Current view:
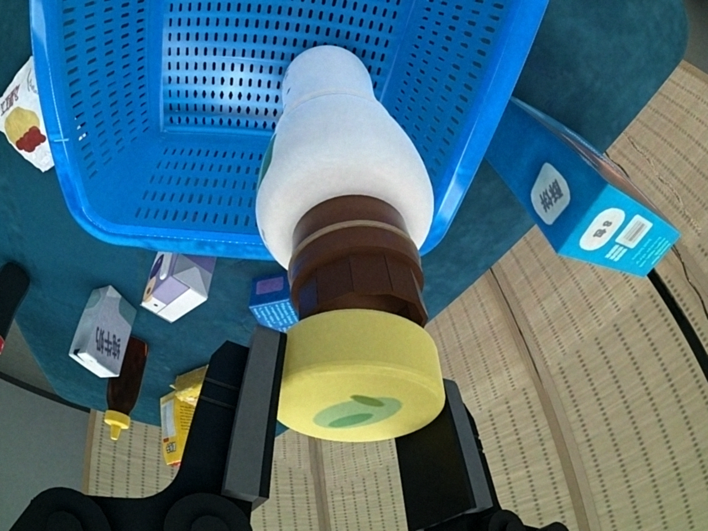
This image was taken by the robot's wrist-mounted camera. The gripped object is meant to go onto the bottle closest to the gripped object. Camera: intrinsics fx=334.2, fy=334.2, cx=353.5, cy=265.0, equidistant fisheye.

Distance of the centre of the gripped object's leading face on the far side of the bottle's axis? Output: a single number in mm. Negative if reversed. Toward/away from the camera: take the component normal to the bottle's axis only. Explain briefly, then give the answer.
Leading end at [355, 360], bottle at [364, 331]
Gap along the axis ≈ 8.3 mm
Pushed straight on, it lands at [351, 332]
Its miss has a component of 0.8 px to the near side
Scale that way ≈ 1.98 px/mm
Offset = 0.8 / 1.98 = 0.4 mm
So: -0.4

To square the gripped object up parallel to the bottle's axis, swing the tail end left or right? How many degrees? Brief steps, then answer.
Leading end at [355, 360]
10 mm back along its center line: [355, 395]
If it were straight, that would be at [360, 397]
The difference has a component of 4.6 px left
At about 4.33 px/mm, that's 4.6 / 4.33 = 1.1 mm
Its tail end leans asin(1.1 / 10) = 6° that way, so its leading end points right
So: right, 6 degrees

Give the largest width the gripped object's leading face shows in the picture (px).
162 px

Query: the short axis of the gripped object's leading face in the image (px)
91 px

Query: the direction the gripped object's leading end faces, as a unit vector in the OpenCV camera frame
[0.00, -0.65, 0.76]

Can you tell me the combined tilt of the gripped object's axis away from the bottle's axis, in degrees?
9 degrees
